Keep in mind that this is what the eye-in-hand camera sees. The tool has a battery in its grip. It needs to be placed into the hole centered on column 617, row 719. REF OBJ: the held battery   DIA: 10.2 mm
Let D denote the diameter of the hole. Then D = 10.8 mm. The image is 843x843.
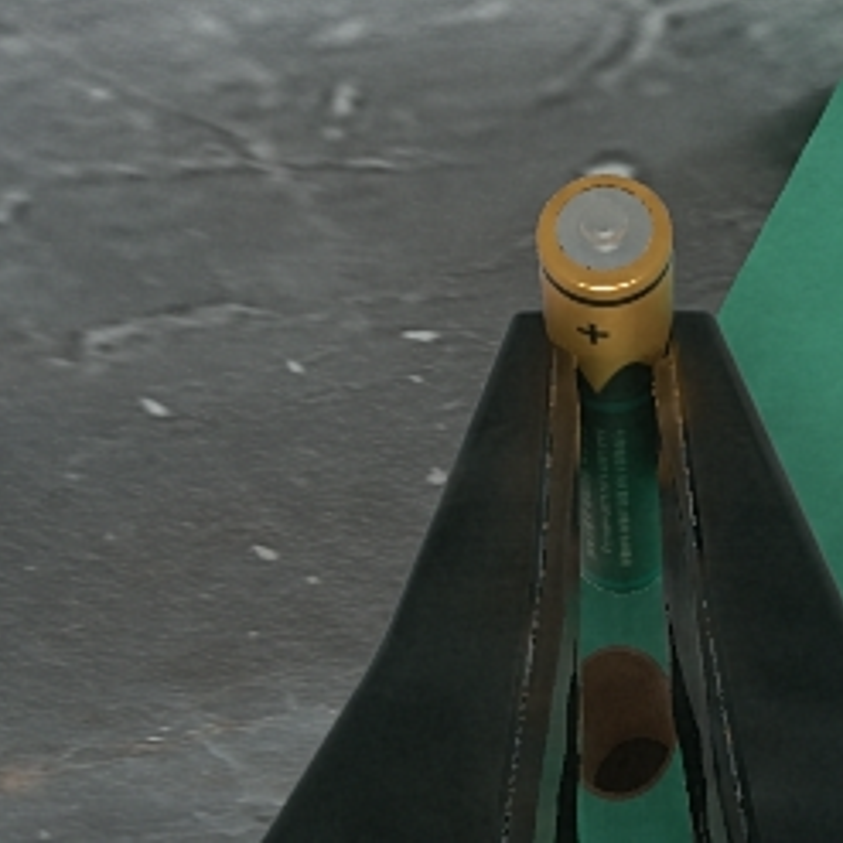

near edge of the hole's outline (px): (635, 790)
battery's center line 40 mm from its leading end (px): (605, 257)
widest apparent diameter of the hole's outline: 142 px
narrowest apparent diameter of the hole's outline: 112 px
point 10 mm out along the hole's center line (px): (603, 670)
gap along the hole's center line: 17.5 mm
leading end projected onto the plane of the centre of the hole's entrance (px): (642, 626)
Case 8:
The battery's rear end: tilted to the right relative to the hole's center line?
yes
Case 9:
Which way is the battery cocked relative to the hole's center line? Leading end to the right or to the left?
left
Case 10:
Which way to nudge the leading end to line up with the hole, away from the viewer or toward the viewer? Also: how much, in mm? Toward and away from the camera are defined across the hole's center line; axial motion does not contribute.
toward, 6.3 mm
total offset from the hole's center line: 7.9 mm
